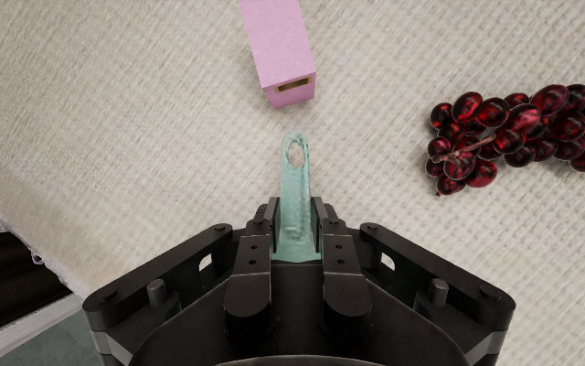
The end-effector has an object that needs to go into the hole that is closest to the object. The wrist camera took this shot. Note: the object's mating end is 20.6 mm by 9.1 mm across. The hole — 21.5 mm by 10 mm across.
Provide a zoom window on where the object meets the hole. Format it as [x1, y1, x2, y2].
[170, 0, 390, 220]
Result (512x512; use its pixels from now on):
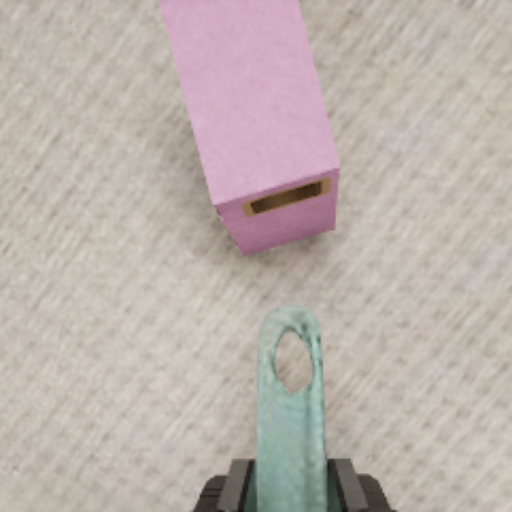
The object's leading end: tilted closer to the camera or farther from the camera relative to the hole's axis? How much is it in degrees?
farther, 1°
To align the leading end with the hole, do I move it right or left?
right
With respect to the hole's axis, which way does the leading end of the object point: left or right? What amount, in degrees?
right, 14°
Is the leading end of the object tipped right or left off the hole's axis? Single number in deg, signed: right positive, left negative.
14
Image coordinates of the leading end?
(290, 306)
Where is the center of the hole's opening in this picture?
(286, 198)
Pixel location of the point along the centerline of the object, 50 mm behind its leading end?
(292, 471)
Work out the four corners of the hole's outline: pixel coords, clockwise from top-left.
(249, 202), (321, 180), (321, 194), (254, 214)
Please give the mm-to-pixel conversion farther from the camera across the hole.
1.3
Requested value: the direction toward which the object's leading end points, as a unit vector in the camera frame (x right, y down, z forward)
[-0.01, -1.00, -0.04]
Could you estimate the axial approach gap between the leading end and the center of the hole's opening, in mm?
31 mm
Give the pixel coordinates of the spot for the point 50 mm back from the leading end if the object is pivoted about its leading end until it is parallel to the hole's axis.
(332, 465)
